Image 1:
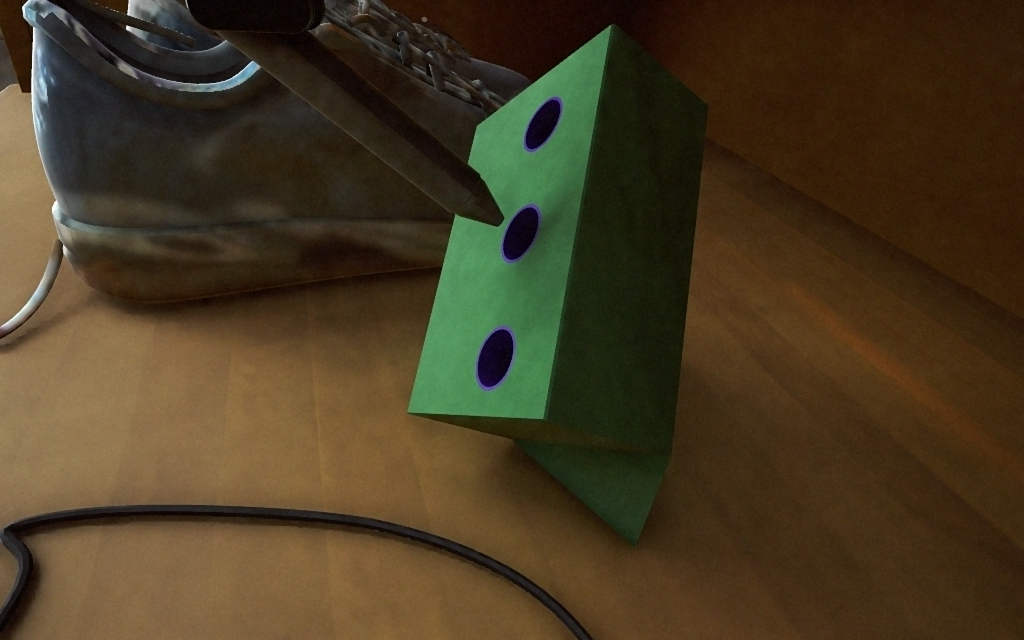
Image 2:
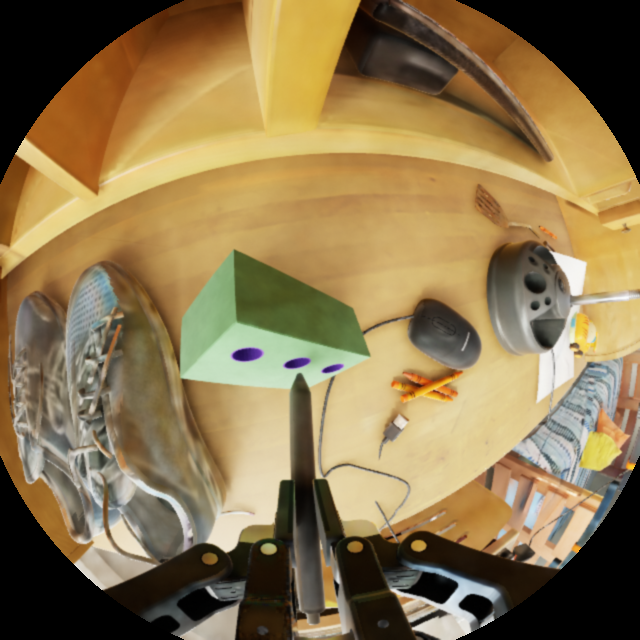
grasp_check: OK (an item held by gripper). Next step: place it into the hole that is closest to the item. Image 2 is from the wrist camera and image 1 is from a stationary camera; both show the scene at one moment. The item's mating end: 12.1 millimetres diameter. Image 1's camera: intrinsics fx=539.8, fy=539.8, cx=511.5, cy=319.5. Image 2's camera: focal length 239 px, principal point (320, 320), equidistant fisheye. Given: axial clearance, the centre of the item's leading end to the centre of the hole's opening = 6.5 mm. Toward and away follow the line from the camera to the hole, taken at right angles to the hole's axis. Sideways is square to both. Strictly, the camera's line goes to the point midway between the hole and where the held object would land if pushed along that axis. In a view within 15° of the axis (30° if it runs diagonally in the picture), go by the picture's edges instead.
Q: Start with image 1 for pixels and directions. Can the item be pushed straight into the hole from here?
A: No. Tilt the item's rear end 11 deg toward the bottom of the picture and 8 deg toward the viewer, pivoting on its leading end. Then guide it straight in.
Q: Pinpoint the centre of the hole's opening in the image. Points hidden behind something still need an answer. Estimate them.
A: (520, 233)
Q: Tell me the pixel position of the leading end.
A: (501, 222)
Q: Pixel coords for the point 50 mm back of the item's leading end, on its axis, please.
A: (332, 87)
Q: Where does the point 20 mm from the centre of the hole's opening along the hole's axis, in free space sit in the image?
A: (457, 201)
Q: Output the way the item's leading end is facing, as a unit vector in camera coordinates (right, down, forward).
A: [0.74, 0.52, 0.43]
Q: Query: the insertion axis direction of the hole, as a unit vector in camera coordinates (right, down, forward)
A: [0.79, 0.31, 0.53]
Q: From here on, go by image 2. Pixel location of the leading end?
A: (299, 373)
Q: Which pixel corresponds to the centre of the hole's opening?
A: (297, 363)
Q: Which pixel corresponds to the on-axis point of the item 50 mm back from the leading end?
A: (302, 461)
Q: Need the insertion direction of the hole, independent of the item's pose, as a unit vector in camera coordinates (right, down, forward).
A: [-0.24, -0.84, 0.49]
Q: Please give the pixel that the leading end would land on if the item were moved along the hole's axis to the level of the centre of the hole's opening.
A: (297, 363)
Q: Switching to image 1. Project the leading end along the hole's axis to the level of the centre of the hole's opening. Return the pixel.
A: (521, 232)
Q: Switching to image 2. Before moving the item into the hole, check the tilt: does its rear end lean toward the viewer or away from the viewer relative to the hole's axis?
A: Toward
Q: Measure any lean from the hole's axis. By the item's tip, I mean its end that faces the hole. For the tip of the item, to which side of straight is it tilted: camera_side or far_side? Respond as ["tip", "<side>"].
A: ["tip", "far_side"]
